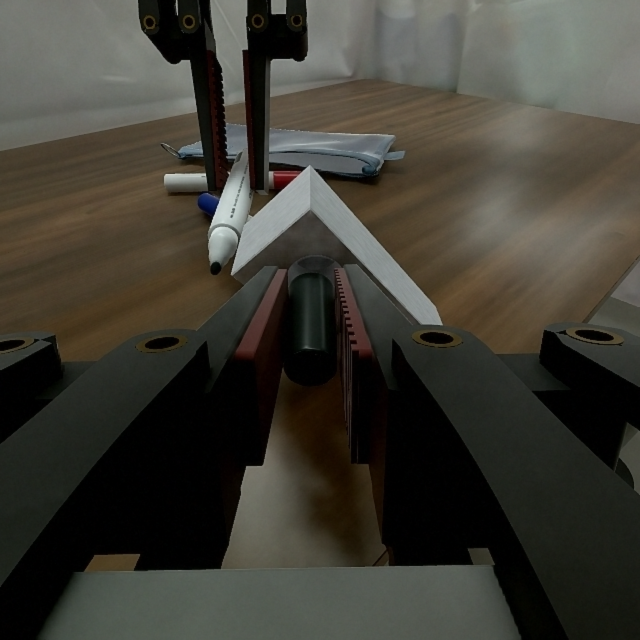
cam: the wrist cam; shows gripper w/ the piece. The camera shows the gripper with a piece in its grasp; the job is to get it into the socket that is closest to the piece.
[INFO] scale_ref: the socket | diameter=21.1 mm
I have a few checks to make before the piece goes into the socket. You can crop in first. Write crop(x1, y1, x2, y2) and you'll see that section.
crop(200, 220, 410, 430)
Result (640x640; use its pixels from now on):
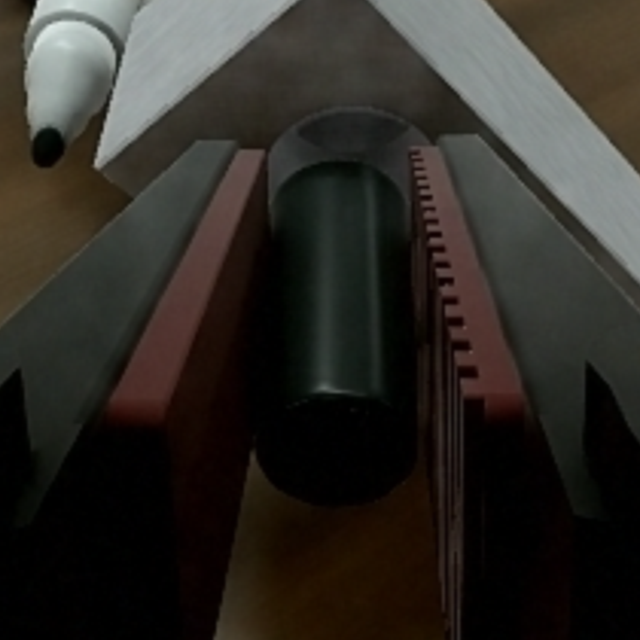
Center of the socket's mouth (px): [352, 184]
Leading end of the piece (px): [339, 220]
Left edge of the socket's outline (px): [262, 185]
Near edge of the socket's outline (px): [351, 106]
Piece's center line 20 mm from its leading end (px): [338, 331]
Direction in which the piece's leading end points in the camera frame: [-0.01, -0.63, 0.78]
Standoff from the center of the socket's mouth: 4.0 mm
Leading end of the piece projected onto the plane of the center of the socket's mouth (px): [339, 200]
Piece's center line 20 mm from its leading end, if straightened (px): [340, 337]
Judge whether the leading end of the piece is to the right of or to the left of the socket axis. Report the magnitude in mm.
1.6 mm left
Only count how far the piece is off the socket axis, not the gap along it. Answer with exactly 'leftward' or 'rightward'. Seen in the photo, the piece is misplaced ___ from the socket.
leftward
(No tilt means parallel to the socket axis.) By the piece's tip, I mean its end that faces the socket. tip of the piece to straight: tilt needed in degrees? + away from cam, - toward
-2°
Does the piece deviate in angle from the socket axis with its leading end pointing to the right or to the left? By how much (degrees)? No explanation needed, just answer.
1° right
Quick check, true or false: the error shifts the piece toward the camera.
False
